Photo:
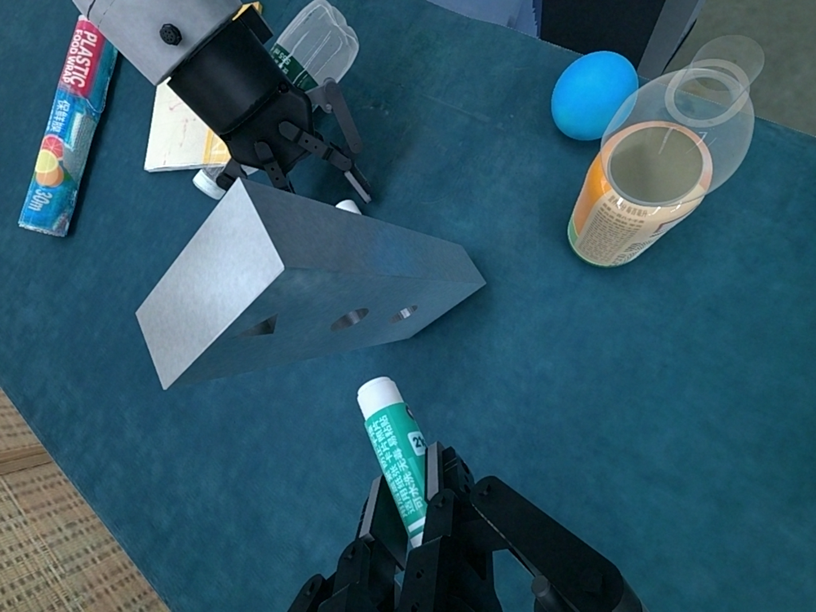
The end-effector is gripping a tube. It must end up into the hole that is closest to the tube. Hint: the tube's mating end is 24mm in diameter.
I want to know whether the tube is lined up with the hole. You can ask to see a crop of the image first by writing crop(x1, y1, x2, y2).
crop(240, 290, 500, 550)
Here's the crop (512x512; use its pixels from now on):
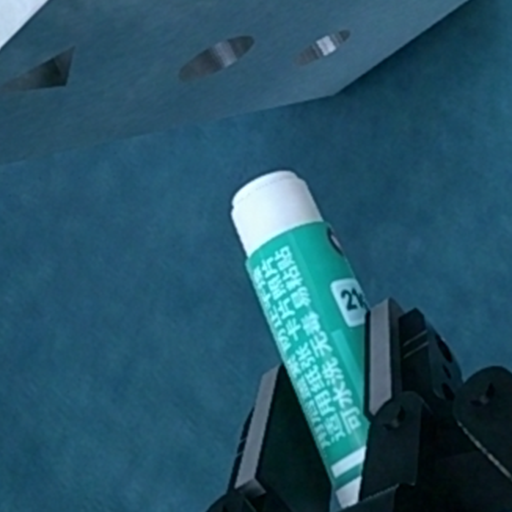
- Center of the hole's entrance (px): (216, 58)
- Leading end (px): (264, 190)
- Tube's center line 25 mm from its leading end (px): (301, 274)
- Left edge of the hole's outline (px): (177, 78)
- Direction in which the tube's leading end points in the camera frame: [-0.42, -0.75, 0.52]
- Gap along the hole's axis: 0.041 m
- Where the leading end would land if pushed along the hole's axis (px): (198, 63)
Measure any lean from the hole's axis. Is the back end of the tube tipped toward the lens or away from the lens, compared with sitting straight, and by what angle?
Toward the lens, 16°
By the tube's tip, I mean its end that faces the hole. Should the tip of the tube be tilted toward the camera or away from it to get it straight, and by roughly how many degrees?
Toward the camera, 16°
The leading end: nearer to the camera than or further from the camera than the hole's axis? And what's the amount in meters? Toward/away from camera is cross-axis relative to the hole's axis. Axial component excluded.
0.004 m nearer
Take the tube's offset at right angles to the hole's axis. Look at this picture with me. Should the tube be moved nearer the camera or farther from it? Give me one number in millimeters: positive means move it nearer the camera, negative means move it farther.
-4 mm
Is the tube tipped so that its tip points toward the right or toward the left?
Its tip points toward the right.
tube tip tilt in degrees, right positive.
4
